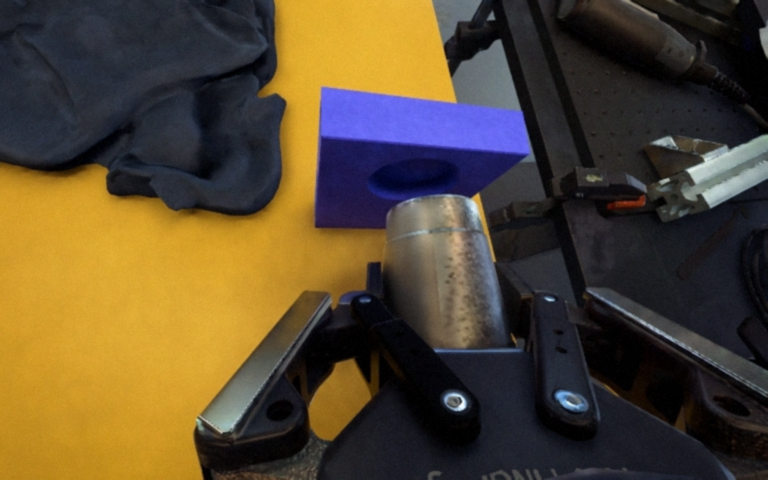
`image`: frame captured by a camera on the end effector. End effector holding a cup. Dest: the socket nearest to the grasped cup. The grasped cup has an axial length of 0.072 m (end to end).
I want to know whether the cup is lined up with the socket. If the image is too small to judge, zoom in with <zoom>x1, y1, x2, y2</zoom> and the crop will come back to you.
<zoom>250, 80, 580, 410</zoom>
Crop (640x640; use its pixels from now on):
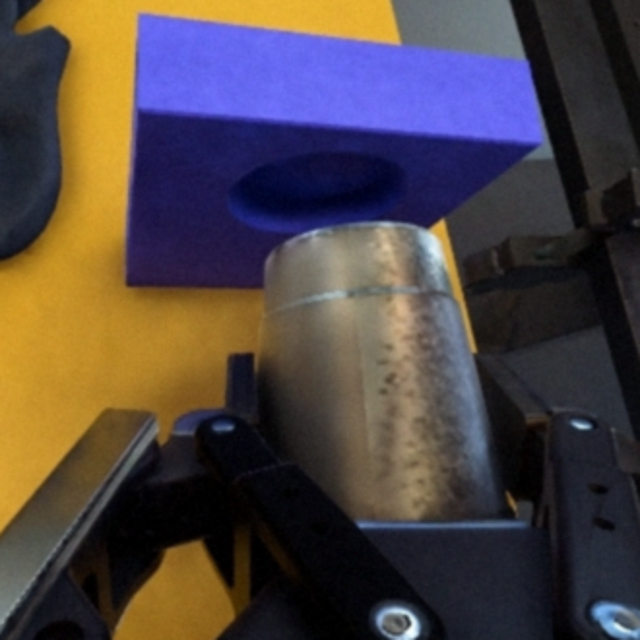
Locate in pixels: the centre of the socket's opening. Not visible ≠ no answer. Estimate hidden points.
(316, 198)
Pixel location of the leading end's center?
(350, 253)
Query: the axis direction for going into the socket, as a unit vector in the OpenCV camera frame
[-0.05, -0.97, 0.24]
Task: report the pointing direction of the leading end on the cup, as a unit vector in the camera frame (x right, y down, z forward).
[-0.06, -0.97, 0.23]
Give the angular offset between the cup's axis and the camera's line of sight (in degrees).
71.9°
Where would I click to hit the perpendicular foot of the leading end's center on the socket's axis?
(321, 253)
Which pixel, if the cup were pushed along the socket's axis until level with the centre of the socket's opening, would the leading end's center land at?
(345, 198)
